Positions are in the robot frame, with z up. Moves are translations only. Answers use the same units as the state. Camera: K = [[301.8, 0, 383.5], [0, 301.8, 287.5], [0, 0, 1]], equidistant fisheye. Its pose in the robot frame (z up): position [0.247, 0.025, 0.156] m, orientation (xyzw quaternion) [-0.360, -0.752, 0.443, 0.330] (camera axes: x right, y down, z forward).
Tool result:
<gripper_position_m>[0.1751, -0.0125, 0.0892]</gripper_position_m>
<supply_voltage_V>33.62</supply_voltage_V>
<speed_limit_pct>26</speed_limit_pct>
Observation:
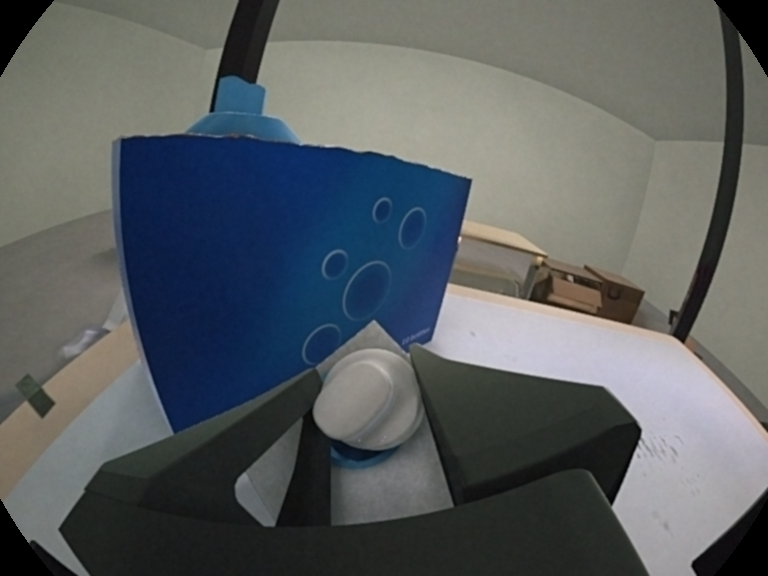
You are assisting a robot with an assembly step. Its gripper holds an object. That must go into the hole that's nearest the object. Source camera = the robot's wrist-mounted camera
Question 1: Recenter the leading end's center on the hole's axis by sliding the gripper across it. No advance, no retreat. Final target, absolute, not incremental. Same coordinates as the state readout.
[0.1810, -0.0184, 0.0843]
